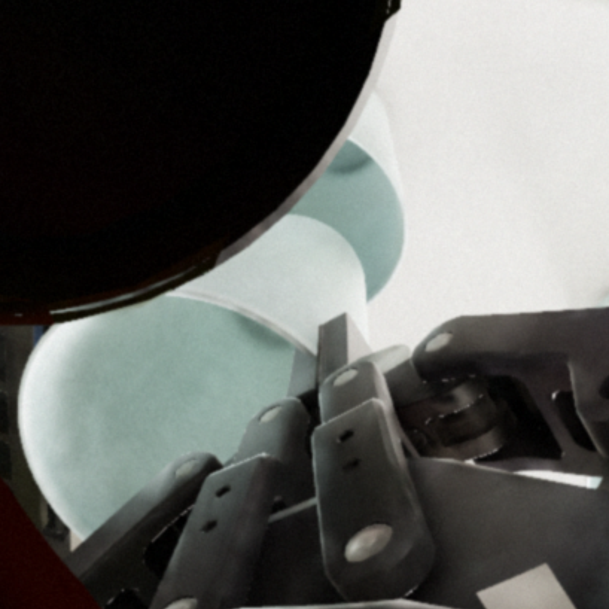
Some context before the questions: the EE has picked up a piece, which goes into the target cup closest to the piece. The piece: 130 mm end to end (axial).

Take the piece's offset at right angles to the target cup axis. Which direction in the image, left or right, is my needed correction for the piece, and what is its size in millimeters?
Left, 8 mm
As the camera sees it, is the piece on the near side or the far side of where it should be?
the far side
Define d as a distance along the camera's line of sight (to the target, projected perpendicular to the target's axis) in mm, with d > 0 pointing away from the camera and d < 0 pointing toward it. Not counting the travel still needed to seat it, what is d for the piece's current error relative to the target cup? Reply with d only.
18
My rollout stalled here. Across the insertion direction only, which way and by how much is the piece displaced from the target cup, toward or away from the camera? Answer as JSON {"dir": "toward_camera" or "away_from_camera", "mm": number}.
{"dir": "away_from_camera", "mm": 18}
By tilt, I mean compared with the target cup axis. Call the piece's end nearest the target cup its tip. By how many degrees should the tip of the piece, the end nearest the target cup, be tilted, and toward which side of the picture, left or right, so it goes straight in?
4° to the left
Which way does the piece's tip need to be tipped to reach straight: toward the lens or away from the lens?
Toward the lens, by 9°.
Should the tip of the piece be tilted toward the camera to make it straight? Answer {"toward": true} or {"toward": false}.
{"toward": true}
